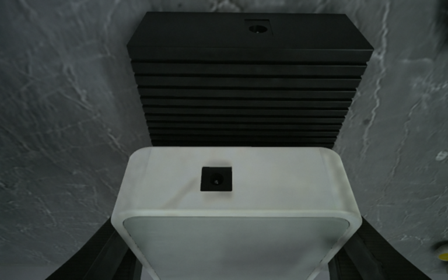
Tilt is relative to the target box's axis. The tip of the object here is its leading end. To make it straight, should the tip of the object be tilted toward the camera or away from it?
The tip should be tilted 4° away from the camera.
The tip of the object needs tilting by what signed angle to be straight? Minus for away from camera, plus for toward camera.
-4°
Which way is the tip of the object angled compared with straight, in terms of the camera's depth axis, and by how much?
Toward the camera, 4°
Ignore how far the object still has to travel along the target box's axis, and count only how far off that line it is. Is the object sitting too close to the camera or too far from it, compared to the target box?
Too far
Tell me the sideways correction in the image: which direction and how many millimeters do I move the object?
Right, 2.9 mm
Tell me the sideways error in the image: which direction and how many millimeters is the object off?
Left, 2.9 mm
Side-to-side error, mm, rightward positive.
-2.9 mm
